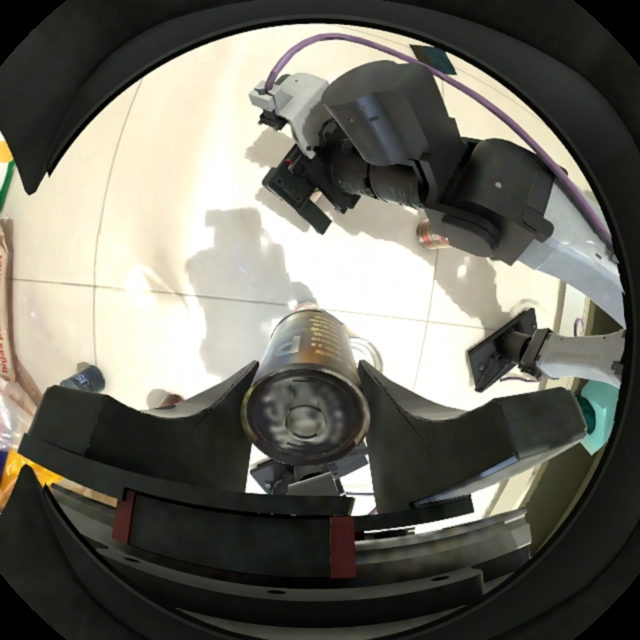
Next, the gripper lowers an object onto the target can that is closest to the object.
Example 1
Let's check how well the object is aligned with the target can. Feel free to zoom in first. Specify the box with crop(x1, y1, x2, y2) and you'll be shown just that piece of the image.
crop(180, 200, 430, 450)
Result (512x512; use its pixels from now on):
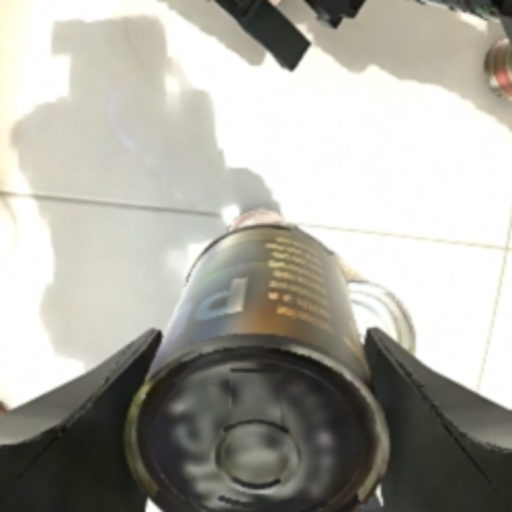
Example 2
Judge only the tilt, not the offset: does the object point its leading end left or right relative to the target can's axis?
right
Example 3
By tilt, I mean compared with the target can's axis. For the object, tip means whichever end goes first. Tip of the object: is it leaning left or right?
Right.
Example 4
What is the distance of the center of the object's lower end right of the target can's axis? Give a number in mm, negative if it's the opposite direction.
-29.4
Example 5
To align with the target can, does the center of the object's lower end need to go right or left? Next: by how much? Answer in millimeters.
29.4 mm right
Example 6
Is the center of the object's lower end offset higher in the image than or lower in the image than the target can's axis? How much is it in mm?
22.1 mm higher
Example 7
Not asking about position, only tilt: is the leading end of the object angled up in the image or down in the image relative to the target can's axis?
up
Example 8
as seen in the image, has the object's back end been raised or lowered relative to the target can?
it's been lowered.
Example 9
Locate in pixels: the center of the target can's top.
[346, 353]
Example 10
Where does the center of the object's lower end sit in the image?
[267, 303]
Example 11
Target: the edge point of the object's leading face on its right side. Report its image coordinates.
[350, 304]
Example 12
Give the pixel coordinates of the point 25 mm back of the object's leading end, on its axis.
[264, 338]
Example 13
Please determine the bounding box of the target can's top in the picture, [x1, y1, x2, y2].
[271, 279, 416, 421]
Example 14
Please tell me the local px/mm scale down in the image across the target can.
2.6
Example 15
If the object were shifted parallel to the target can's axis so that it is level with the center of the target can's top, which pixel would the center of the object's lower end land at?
[263, 296]
